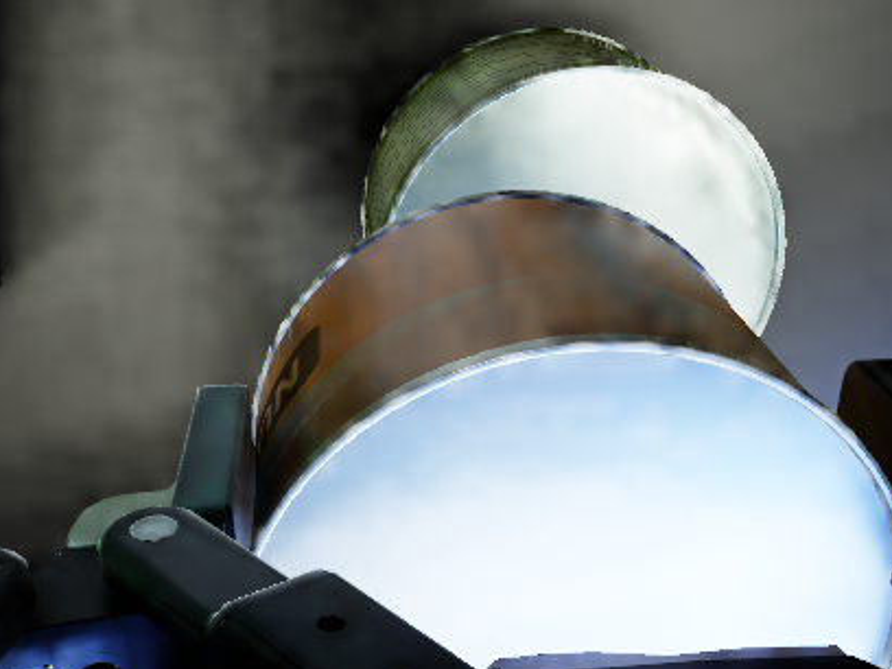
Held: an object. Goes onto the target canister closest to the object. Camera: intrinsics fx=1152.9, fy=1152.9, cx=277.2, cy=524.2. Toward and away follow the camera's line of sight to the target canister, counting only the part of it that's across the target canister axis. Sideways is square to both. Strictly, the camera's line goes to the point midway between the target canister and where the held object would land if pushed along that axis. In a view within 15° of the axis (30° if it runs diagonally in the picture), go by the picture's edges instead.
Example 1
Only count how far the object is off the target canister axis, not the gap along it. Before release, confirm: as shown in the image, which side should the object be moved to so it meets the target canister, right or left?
Right
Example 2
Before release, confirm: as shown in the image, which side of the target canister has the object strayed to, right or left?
Left
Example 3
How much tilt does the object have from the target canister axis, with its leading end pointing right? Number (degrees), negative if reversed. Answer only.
1
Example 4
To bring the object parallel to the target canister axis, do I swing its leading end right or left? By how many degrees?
left, 1°
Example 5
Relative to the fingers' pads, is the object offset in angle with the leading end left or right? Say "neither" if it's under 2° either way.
neither
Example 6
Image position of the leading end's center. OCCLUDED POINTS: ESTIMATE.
[497, 436]
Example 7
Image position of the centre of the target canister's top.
[577, 280]
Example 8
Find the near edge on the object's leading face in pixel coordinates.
[384, 224]
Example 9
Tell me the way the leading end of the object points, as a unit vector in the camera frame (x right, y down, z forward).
[0.02, -0.52, 0.86]
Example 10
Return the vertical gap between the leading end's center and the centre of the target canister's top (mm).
55.9 mm
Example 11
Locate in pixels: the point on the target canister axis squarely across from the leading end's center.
[646, 385]
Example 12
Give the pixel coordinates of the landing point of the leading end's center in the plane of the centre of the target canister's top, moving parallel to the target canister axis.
[458, 324]
